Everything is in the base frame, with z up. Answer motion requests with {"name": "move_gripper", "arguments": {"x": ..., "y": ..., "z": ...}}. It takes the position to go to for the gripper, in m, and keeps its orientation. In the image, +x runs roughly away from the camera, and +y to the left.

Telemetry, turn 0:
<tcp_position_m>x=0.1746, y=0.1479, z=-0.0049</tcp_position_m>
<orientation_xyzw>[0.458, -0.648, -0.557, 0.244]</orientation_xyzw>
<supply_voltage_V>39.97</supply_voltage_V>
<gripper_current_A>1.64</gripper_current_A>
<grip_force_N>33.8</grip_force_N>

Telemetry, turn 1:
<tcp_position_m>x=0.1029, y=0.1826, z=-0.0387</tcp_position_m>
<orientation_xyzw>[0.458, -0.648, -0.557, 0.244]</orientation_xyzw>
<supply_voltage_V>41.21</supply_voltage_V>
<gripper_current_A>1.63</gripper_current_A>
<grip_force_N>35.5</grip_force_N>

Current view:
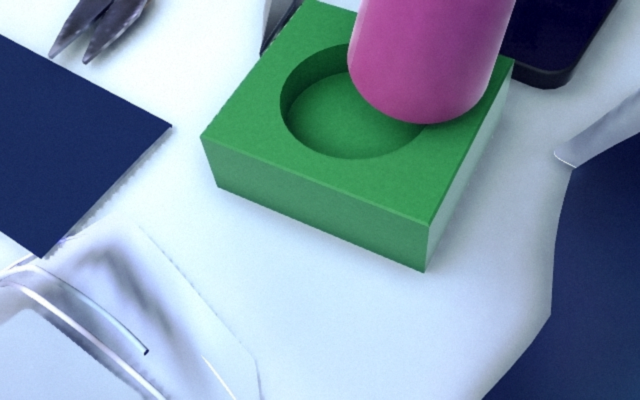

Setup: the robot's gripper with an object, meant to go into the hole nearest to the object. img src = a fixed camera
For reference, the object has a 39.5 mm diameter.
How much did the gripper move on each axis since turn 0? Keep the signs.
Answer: x=-0.0717, y=0.0347, z=-0.0338

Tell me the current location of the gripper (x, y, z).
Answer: x=0.1029, y=0.1826, z=-0.0387

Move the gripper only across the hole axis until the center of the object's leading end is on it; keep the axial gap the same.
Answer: {"name": "move_gripper", "arguments": {"x": 0.0959, "y": 0.1993, "z": -0.0387}}

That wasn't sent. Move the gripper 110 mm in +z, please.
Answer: {"name": "move_gripper", "arguments": {"x": 0.1029, "y": 0.1826, "z": 0.0713}}
